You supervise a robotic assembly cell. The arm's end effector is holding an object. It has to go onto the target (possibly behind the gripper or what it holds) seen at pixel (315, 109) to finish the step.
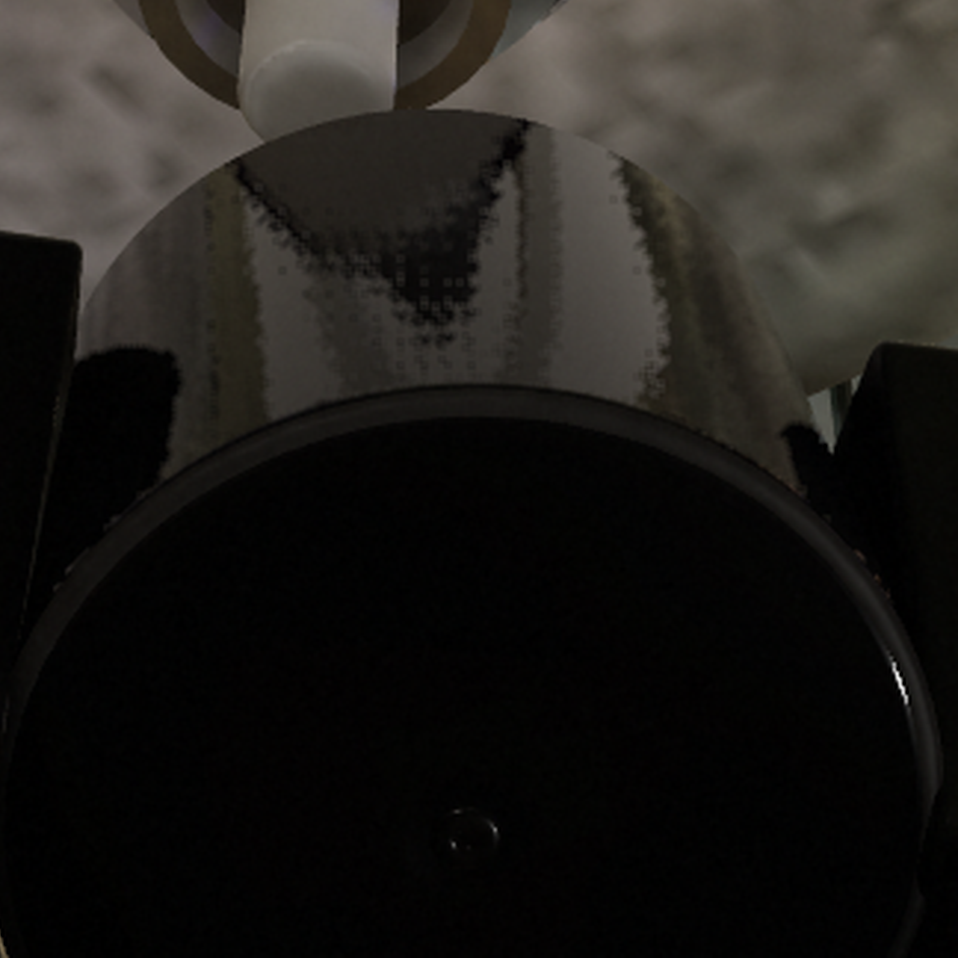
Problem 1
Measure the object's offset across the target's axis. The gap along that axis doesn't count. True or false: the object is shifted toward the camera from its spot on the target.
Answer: False

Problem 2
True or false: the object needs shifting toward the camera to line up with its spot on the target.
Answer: True

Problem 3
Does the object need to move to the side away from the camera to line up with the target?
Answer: No

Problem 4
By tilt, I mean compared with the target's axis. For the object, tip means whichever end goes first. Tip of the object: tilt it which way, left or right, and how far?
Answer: 2° to the right

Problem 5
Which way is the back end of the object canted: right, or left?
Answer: It's canted right.

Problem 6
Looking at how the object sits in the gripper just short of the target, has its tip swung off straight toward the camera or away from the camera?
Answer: Its tip has swung 26° away from the camera.

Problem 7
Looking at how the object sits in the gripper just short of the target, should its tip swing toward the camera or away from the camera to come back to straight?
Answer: Its tip should swing 26° toward the camera.

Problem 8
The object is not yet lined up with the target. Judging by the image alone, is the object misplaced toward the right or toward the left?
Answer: Toward the right

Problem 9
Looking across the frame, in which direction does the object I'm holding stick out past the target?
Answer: To the right.
